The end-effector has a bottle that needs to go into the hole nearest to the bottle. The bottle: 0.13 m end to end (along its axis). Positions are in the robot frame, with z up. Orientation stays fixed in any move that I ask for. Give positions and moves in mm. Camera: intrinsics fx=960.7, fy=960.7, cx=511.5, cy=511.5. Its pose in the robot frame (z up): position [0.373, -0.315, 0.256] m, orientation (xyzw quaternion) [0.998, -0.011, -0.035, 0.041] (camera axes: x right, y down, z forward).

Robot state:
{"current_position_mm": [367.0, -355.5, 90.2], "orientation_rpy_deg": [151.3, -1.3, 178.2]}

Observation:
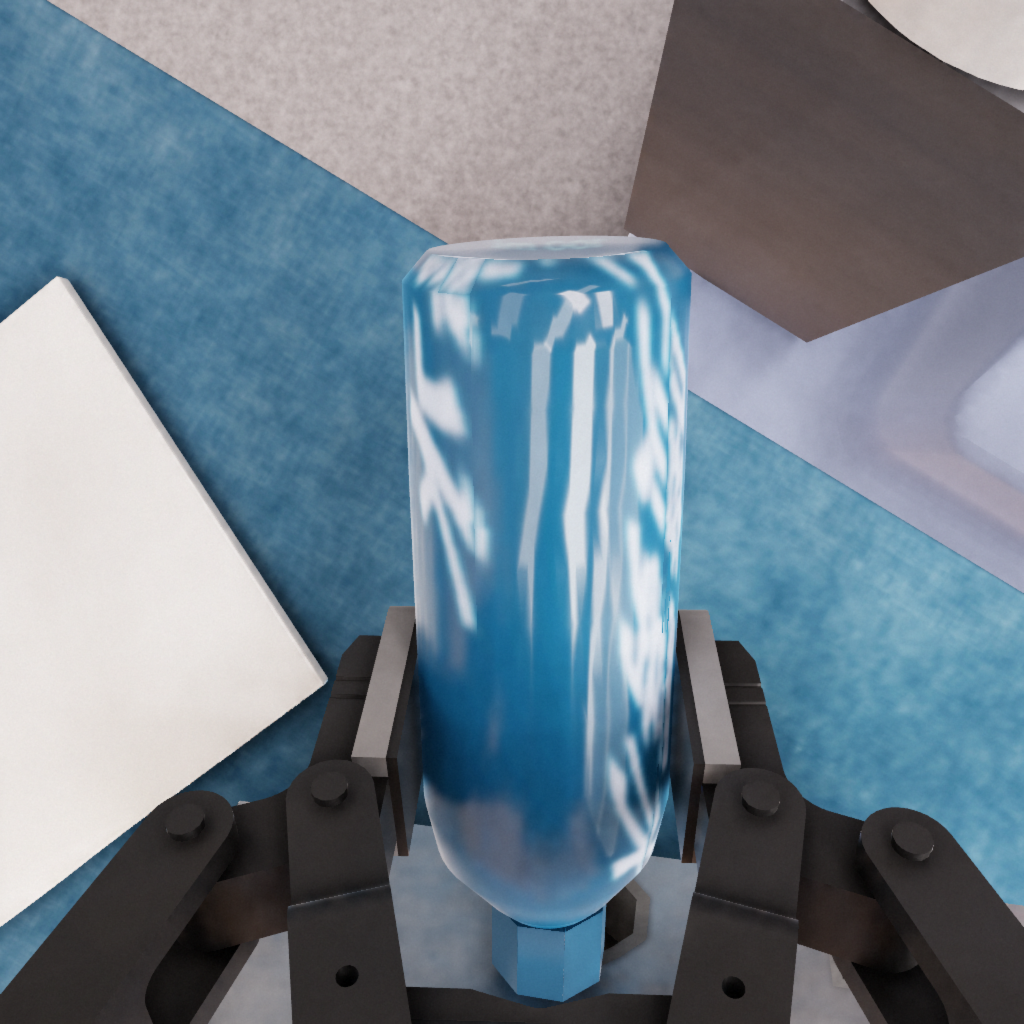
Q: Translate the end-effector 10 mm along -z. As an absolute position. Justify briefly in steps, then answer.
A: Now at [367.0, -355.5, 90.2]
Move by [0.0, 0.0, -10.0]
x: 367.0 + 0.0 = 367.0
y: -355.5 + 0.0 = -355.5
z: 90.2 - 10.0 = 80.2
Final answer: [367.0, -355.5, 80.2]

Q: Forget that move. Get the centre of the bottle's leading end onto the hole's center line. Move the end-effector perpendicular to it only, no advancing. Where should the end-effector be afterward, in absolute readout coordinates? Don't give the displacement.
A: [373.3, -350.9, 75.5]
